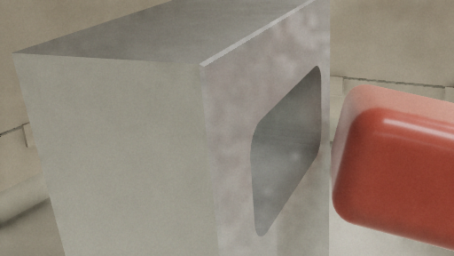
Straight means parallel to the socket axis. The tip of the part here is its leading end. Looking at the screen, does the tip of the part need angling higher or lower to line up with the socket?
Lower
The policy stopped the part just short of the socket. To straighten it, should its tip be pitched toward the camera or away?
Its tip should be pitched away from the camera.
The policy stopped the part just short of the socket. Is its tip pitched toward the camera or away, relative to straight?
Its tip is pitched toward the camera.
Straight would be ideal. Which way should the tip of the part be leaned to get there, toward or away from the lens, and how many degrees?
Away from the lens, 17°
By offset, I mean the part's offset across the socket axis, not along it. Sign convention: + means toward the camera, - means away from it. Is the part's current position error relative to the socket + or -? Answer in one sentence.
The error is -.
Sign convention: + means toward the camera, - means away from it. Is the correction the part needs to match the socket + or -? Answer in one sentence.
The correction is +.
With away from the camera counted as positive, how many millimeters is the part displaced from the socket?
11 mm
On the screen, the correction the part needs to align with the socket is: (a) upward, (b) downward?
(b) downward
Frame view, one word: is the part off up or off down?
up
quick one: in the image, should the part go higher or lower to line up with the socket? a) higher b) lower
b
